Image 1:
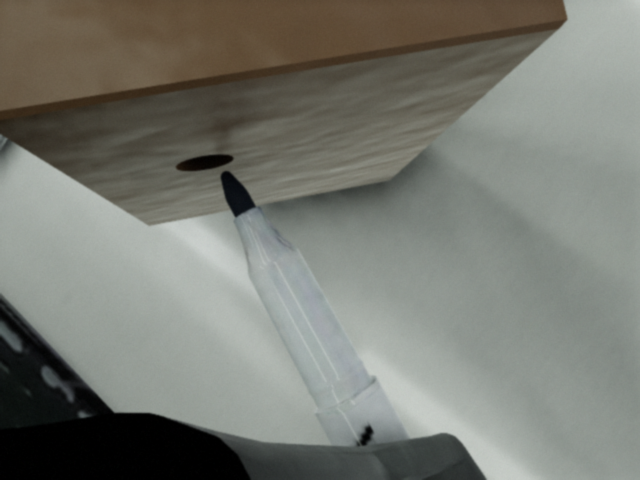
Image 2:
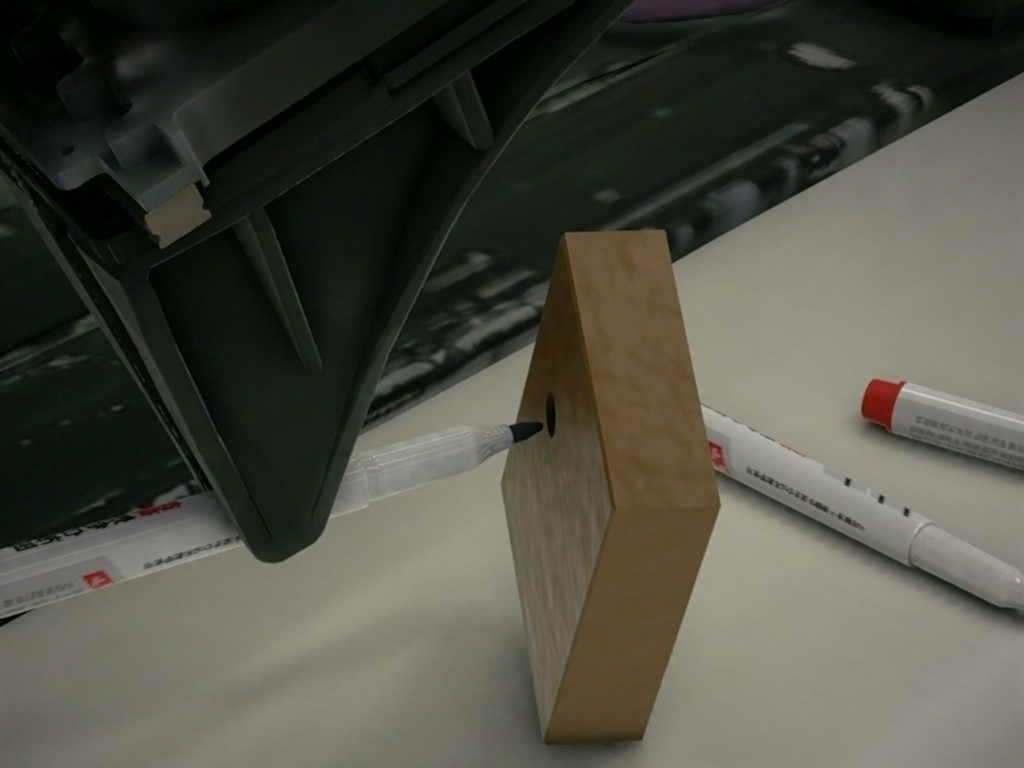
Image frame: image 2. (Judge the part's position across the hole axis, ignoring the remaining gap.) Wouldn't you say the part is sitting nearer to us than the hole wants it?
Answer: Yes
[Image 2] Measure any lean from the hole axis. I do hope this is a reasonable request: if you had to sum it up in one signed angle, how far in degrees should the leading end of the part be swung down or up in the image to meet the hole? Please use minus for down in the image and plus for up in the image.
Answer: -13°
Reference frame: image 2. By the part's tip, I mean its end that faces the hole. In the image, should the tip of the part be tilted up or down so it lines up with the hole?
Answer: down
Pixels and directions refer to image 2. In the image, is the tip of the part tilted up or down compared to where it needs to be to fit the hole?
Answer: up
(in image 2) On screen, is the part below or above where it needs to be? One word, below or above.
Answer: below
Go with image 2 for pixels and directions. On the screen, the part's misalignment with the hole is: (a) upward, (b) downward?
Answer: (b) downward
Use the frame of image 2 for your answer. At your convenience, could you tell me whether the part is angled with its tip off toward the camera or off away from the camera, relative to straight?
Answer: Away
